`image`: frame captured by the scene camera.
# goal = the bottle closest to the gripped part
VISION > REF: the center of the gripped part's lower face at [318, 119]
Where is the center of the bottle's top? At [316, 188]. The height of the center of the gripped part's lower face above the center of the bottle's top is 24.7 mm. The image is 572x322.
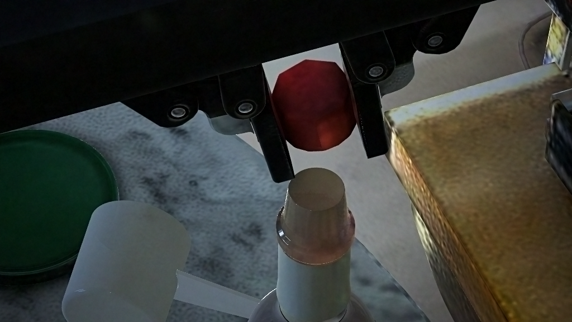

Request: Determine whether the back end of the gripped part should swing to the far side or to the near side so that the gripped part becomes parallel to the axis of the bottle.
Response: Far side
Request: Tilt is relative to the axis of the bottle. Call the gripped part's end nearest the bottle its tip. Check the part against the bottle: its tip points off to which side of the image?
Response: Right
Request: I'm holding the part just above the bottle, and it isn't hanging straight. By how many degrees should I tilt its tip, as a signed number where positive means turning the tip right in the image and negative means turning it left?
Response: -11°
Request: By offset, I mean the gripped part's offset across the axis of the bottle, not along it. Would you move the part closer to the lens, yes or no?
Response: Yes
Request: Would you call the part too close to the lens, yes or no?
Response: No
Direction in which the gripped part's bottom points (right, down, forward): [0.18, 0.59, 0.79]
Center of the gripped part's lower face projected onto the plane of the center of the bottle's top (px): [316, 171]
